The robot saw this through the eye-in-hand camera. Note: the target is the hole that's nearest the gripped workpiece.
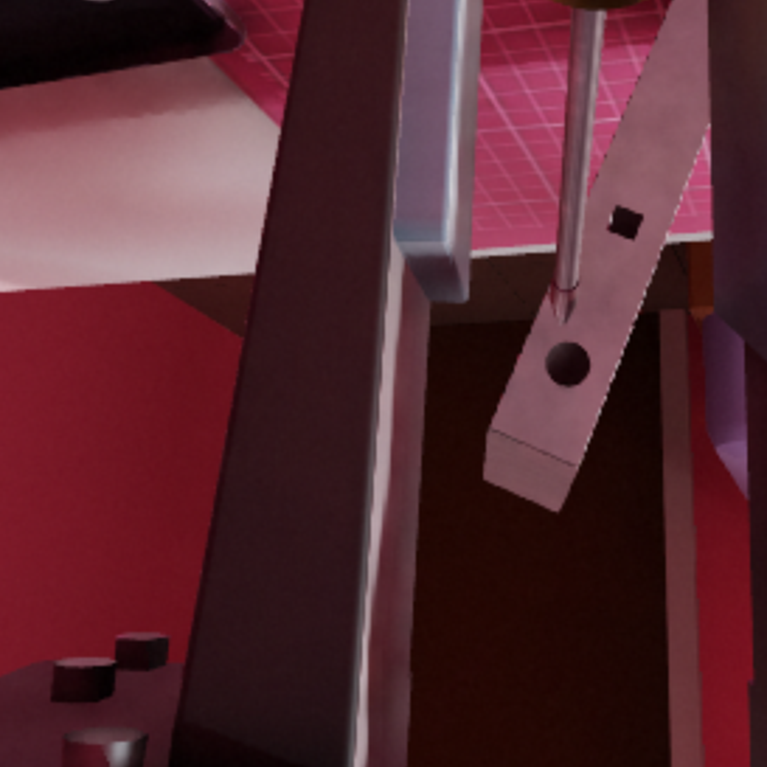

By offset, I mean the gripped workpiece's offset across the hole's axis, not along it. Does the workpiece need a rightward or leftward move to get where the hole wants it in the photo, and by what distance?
Rightward, 2.7 mm
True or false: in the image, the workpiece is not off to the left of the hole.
False
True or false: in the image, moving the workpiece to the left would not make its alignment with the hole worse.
False
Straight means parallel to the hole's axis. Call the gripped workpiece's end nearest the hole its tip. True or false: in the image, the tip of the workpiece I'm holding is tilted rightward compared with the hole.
True
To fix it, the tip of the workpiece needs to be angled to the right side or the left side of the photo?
It needs to be angled to the left side.
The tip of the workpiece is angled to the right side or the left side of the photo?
It is angled to the right side.
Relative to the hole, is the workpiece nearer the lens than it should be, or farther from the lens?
Farther
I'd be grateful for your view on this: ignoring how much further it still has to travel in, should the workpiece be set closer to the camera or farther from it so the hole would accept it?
closer
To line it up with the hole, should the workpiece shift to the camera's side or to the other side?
the camera's side
